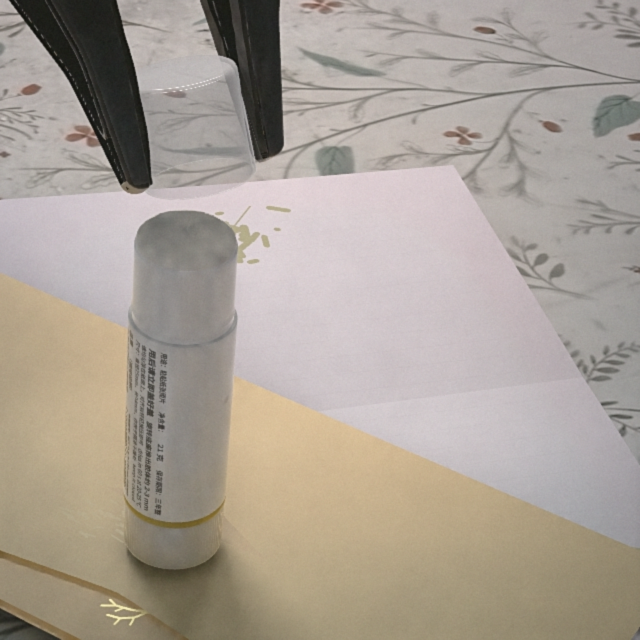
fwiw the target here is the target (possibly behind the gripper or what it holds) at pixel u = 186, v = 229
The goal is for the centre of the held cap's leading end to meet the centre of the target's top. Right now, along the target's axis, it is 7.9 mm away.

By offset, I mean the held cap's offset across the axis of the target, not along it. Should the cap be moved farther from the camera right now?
No

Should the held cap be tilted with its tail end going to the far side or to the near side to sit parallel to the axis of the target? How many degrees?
Near side, 13°

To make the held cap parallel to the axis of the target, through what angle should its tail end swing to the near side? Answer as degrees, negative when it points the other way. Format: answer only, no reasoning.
13

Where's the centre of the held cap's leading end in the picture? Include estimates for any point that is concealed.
x=199, y=178

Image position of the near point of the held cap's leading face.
x=196, y=198

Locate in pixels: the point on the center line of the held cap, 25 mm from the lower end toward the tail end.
x=180, y=73

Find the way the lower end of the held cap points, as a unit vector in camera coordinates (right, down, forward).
[0.15, 0.91, 0.40]

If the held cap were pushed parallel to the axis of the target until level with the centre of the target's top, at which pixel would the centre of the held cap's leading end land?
x=198, y=207
